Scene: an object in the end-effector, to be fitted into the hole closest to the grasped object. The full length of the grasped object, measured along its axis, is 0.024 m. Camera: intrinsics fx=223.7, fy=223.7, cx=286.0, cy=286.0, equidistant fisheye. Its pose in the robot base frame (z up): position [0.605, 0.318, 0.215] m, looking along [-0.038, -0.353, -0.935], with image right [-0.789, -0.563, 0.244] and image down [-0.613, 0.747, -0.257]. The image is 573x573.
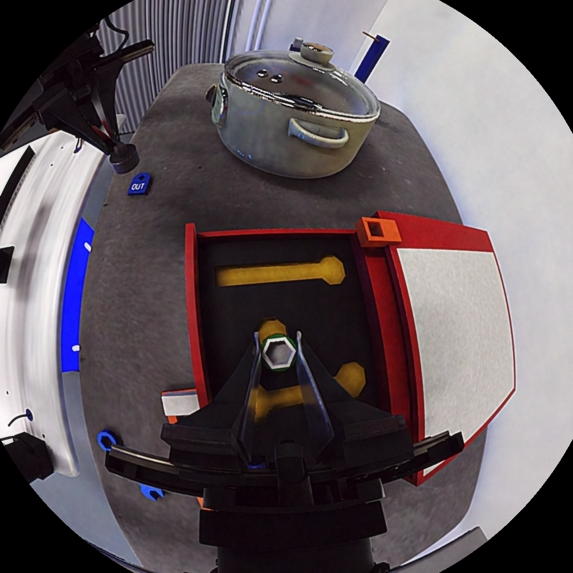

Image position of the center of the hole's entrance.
(271, 334)
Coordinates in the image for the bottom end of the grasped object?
(277, 348)
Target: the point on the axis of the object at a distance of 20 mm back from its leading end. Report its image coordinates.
(278, 352)
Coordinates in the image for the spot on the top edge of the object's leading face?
(277, 332)
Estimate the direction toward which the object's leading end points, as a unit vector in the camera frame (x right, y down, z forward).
[-0.08, 0.17, 0.98]
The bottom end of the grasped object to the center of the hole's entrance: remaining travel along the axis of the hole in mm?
Can't tell exactly when looking along the axis: probably 0 to 13 mm. A side view would help.
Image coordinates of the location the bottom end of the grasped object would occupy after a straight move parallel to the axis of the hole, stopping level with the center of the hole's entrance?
(275, 348)
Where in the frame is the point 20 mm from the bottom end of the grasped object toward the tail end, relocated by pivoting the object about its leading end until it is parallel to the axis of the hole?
(283, 349)
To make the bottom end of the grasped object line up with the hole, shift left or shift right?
Left
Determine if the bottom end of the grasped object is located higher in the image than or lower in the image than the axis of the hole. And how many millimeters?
Lower, 10 mm
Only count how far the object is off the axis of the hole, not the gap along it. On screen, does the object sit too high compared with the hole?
No
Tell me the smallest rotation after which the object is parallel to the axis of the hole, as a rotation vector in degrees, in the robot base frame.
[10, -5, 0]
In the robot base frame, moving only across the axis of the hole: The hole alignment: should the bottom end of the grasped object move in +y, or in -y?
-y
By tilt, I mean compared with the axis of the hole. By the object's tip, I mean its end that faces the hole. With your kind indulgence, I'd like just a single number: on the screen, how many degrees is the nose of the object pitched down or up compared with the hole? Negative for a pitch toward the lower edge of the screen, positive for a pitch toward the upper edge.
+5°
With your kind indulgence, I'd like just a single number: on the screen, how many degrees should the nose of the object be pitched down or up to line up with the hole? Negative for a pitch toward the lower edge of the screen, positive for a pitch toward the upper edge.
-5°
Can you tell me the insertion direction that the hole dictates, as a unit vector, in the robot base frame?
[0.00, 0.00, -1.00]
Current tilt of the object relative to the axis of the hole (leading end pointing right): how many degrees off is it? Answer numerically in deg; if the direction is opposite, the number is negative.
+9
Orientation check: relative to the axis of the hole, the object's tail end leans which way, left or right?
Left
